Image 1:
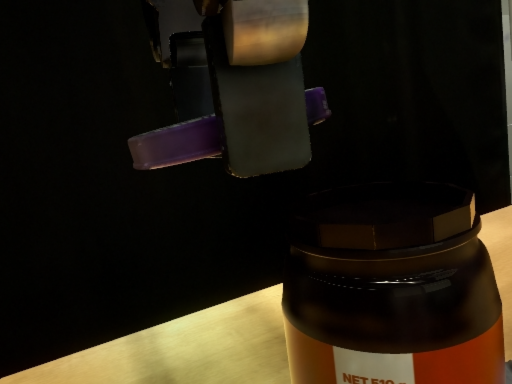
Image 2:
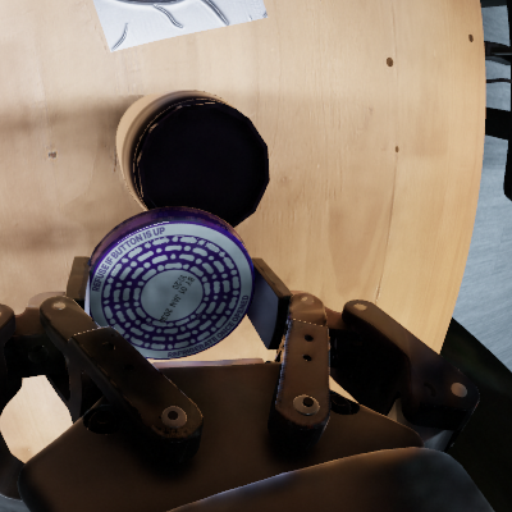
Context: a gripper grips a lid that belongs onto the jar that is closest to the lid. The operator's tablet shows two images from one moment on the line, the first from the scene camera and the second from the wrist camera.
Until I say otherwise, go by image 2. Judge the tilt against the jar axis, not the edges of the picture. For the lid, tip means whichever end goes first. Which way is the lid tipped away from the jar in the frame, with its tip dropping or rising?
rising
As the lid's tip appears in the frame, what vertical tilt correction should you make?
Tip tilted down
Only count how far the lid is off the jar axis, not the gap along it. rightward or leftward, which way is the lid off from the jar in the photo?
leftward
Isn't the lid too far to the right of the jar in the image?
No
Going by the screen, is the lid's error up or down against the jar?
The error is down on the screen.
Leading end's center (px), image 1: (233, 140)
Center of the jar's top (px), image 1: (373, 199)
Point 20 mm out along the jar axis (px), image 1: (368, 139)
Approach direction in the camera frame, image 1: [0.14, 0.97, 0.18]
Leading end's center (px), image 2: (169, 284)
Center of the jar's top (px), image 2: (207, 172)
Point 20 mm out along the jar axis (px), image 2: (219, 181)
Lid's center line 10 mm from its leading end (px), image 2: (172, 299)
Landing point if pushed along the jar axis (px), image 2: (160, 258)
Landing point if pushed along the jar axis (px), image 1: (244, 214)
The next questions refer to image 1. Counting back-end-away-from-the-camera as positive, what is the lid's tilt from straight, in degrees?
-3 degrees
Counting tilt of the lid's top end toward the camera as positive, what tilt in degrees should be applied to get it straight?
-3°
